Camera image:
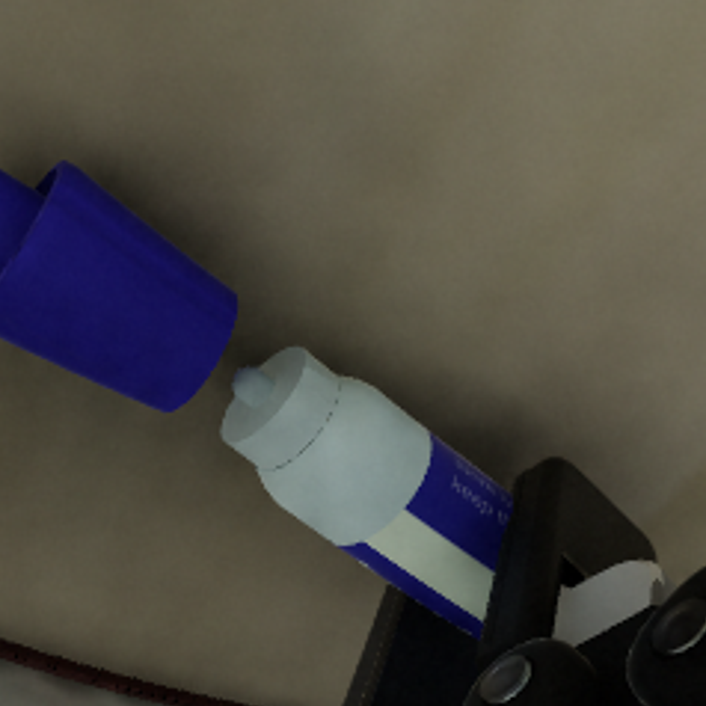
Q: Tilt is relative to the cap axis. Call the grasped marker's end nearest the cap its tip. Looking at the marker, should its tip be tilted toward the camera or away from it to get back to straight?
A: toward
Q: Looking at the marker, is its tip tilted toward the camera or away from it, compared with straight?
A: away
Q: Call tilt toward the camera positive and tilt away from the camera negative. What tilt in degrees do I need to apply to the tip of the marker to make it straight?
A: +3°
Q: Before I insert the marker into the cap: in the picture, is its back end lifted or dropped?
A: Dropped
